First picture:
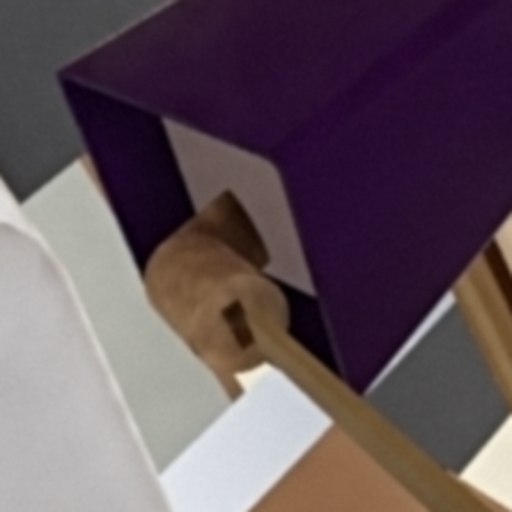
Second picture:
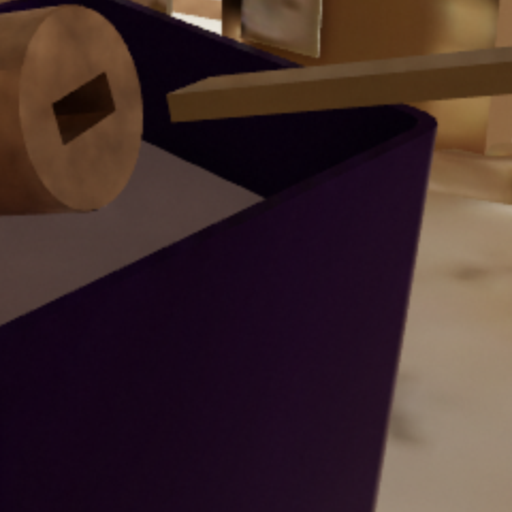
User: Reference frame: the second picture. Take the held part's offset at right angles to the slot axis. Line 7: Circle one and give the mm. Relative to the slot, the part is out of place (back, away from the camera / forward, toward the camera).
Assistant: Back, away from the camera, 3.0 mm
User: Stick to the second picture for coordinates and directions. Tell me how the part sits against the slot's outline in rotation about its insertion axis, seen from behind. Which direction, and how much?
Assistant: Clockwise, 8 degrees
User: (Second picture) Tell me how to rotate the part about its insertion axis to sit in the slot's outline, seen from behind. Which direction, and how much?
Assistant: Counterclockwise, 8 degrees
